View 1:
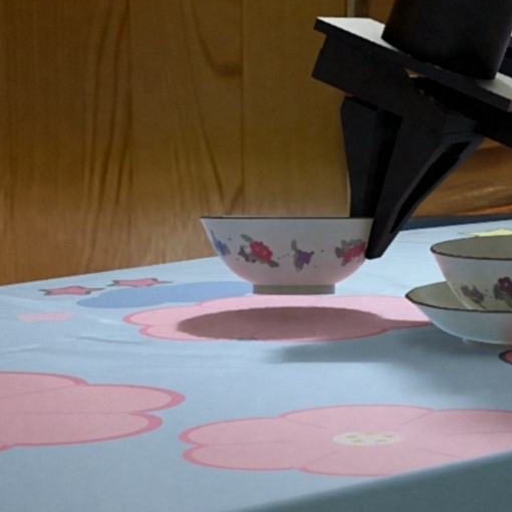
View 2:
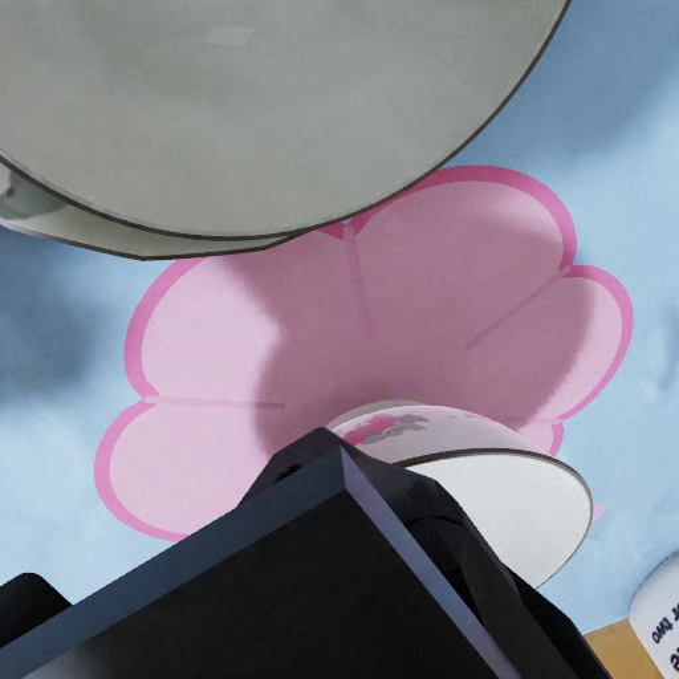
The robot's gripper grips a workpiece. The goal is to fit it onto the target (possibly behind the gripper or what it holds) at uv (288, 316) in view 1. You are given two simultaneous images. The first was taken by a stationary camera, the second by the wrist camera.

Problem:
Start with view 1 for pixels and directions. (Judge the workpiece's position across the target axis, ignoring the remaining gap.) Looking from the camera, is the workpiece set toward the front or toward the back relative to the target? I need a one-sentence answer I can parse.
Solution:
It is set toward the back.
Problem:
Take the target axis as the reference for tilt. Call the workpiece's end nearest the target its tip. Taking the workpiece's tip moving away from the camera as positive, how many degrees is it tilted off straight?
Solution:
-6°
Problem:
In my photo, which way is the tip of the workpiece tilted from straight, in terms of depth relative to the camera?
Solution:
Toward the camera
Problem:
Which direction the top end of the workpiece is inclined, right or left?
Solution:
It is inclined to the right.
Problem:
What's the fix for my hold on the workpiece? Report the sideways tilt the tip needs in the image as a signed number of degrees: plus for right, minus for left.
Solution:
2°
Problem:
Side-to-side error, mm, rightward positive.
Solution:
3 mm
